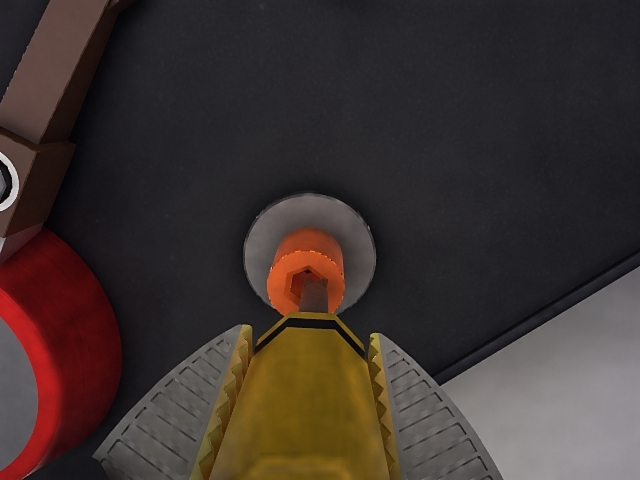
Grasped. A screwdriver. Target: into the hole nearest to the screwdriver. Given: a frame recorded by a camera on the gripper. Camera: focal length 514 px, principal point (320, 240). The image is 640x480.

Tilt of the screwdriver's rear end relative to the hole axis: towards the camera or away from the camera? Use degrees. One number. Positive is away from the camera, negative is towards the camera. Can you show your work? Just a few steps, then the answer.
If it were straight, the screwdriver would be seen about 22° from end-on
It's seen about 15° from end-on
Its rear end leans 22 - 15 = 7° towards the camera, so its leading end points away from the camera
Answer: -7

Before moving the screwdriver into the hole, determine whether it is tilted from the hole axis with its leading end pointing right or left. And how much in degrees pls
0°

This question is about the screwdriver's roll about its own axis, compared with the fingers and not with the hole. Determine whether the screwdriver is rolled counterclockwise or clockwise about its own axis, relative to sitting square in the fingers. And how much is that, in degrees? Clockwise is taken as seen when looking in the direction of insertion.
0°

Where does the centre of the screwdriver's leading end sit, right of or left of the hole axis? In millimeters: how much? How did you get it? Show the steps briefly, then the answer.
Leading end at (315, 287), hole at (305, 287)
Gap along the axis ≈ 2.0 mm
Pushed straight in, it lands at (315, 285)
Its miss has a component of 9.5 px right
Scale that way ≈ 2.79 px/mm
Offset = 9.5 / 2.79 = 3.4 mm
Answer: 3.4 mm right
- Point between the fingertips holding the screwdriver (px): (309, 360)
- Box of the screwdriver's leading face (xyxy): [304, 276, 326, 298]
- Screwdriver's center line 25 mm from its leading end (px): (313, 308)
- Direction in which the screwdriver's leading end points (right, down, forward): [0.01, -0.17, 0.99]
